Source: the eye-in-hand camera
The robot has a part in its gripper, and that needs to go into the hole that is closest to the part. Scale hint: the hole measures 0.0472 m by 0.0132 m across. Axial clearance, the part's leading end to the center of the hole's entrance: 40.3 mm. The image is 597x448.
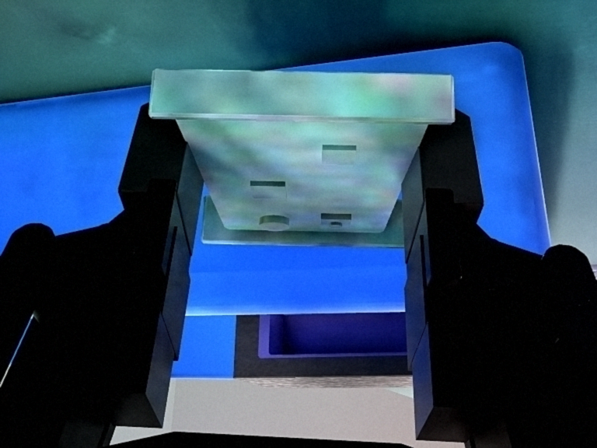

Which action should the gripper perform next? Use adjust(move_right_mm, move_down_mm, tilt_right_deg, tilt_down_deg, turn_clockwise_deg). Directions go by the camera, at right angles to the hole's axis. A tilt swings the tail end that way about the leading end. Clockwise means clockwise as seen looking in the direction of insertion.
adjust(1.8, 16.6, -16, -4, -1)

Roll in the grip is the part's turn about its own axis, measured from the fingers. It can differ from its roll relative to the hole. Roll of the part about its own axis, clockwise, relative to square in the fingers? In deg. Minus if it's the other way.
-1
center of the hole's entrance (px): x=353, y=328
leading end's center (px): x=304, y=222
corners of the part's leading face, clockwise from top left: x=204, y=196, x=406, y=200, x=406, y=248, x=201, y=244
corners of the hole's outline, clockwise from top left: x=270, y=307, x=442, y=300, x=444, y=351, x=268, y=354
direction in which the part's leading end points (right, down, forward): [0.01, 0.27, 0.96]
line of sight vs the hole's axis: 16°
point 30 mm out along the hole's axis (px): x=324, y=305
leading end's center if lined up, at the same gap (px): x=312, y=295
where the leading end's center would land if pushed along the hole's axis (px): x=345, y=268
